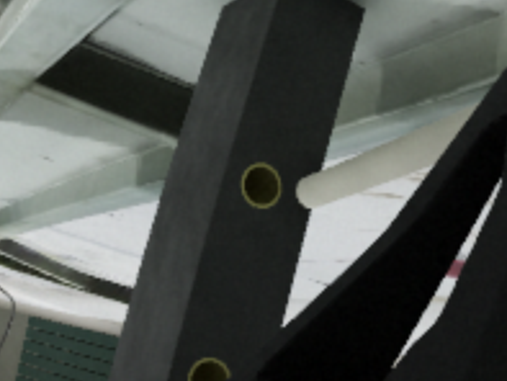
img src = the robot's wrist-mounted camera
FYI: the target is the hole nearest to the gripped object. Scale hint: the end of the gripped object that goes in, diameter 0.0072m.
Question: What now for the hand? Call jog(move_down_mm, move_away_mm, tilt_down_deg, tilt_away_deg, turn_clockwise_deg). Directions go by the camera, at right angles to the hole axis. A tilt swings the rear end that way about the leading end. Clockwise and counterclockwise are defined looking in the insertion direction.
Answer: jog(-3.8, 3.9, 6, 1, 0)

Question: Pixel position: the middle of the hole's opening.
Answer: (261, 185)

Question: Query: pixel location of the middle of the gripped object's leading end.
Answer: (309, 193)

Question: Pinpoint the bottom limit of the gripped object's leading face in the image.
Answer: (314, 208)

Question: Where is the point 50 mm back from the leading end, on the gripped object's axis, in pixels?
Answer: (438, 141)

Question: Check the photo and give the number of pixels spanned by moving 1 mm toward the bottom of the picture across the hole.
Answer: 4.0

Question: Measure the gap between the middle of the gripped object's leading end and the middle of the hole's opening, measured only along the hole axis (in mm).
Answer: 29.7 mm

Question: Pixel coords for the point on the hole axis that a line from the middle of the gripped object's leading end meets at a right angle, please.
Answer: (321, 173)

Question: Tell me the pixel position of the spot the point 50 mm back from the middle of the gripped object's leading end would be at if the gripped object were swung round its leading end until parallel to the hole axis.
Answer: (450, 167)

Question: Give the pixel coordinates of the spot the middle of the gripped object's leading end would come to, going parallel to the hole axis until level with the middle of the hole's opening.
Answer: (250, 203)
